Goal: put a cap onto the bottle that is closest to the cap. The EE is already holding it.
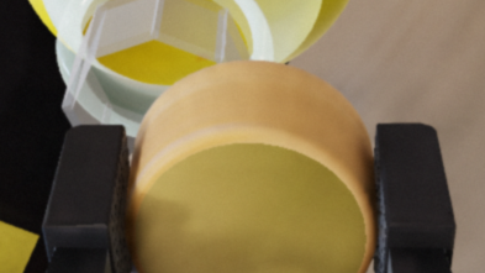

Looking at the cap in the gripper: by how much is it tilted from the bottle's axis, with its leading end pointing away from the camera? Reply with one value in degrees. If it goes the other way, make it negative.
5
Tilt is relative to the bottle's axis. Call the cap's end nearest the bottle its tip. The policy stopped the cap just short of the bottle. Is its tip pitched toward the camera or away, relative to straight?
Its tip is pitched away from the camera.
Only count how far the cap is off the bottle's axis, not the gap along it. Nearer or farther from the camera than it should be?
farther
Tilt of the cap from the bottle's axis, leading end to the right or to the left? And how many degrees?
1 degree right
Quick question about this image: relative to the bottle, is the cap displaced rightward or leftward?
It's displaced rightward.
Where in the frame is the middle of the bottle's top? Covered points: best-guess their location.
(156, 110)
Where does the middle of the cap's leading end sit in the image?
(252, 163)
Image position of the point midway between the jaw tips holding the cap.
(251, 191)
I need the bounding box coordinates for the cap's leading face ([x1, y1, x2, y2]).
[133, 57, 373, 258]
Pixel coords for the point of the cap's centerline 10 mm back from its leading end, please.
(251, 208)
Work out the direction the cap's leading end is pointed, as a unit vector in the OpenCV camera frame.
[0.04, -0.46, 0.89]
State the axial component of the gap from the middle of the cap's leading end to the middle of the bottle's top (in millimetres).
8.3
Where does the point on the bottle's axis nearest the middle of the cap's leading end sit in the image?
(151, 148)
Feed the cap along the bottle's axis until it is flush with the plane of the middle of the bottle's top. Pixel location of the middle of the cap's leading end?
(253, 124)
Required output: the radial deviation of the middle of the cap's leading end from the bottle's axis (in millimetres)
13.5
